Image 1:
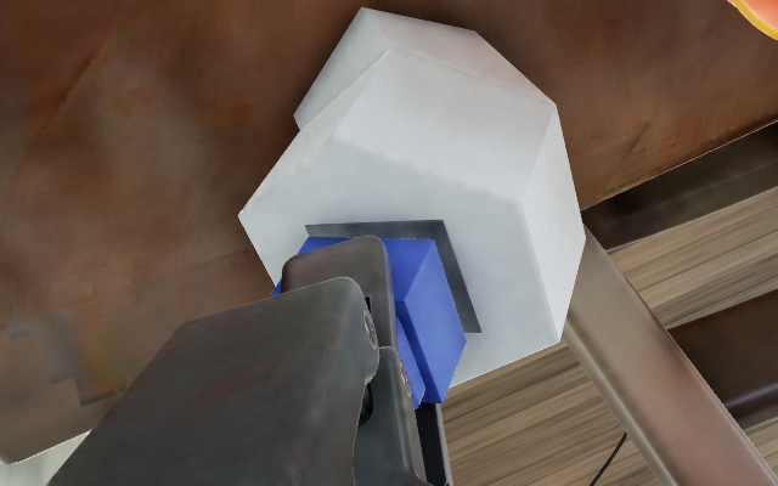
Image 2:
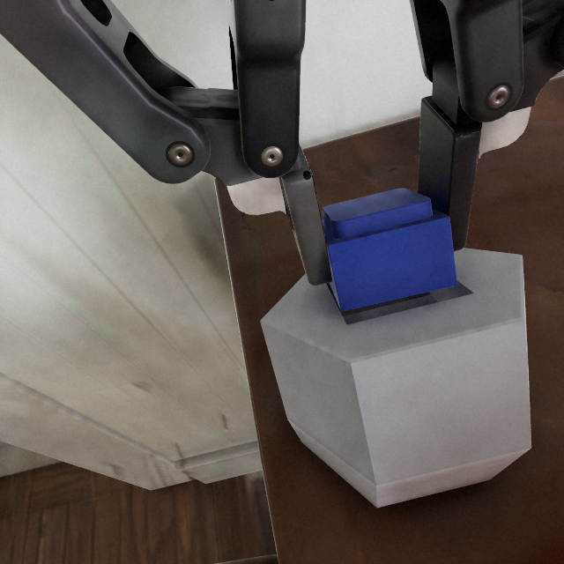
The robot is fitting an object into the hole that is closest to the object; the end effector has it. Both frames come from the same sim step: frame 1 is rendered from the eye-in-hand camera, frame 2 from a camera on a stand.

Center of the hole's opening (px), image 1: (394, 279)
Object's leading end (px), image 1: (388, 289)
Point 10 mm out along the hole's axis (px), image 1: (379, 309)
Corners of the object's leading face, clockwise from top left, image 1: (307, 235), (434, 238), (467, 341), (350, 331)
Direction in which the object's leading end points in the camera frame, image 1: [0.36, -0.65, 0.67]
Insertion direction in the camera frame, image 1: [0.33, -0.65, 0.68]
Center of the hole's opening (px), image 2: (390, 286)
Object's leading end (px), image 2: (384, 280)
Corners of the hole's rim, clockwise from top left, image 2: (325, 281), (425, 256), (474, 293), (346, 324)
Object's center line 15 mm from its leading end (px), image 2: (376, 232)
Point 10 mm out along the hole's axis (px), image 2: (385, 255)
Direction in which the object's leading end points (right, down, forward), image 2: [0.23, 0.92, 0.31]
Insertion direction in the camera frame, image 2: [0.23, 0.91, 0.34]
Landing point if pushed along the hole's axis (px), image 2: (385, 286)
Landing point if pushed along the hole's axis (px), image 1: (391, 283)
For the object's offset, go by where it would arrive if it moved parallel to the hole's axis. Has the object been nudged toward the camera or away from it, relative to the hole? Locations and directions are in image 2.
Away from it
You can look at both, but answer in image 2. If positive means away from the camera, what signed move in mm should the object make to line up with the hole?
-0.8 mm
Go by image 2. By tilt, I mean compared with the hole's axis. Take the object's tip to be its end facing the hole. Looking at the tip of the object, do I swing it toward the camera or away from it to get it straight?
Away
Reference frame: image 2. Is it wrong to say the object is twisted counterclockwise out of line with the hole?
Yes
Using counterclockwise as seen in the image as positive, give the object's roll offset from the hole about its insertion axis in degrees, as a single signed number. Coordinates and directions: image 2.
-2
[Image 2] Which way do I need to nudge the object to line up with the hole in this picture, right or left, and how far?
Right, 1.5 mm
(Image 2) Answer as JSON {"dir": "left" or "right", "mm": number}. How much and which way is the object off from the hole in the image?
{"dir": "left", "mm": 1.5}
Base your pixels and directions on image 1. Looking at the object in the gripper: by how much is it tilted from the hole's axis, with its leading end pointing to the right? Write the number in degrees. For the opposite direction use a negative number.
1
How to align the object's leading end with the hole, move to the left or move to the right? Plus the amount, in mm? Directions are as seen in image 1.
Right, 0.2 mm
